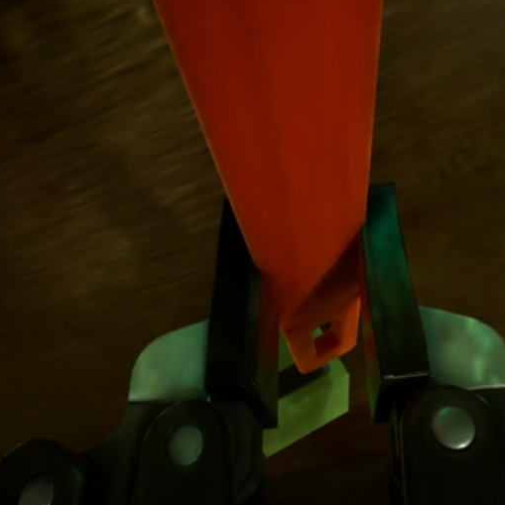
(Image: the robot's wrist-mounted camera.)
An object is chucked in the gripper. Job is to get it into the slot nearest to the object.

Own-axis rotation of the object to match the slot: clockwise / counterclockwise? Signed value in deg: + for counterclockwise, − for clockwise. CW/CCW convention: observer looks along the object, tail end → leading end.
1
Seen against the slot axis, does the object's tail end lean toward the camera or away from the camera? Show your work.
Leading end at (325, 354)
50 mm back along its center line: (317, 300)
If it were straight, that would be at (318, 270)
The difference has a component of 27.8 px toward the camera
At about 3.79 px/mm, that's 27.8 / 3.79 = 7.3 mm
Its tail end leans asin(7.3 / 50) = 8° that way, so its leading end points away from the camera
So: toward
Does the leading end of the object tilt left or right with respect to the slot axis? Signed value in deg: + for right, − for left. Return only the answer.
2
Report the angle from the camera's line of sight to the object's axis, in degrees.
14
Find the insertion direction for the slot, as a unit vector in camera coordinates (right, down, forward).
[0.10, 0.52, 0.85]
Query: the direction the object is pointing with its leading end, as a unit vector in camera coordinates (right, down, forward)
[0.11, 0.39, 0.92]
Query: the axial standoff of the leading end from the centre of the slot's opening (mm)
18.8
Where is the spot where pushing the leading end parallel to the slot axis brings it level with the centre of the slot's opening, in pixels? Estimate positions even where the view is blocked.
(327, 374)
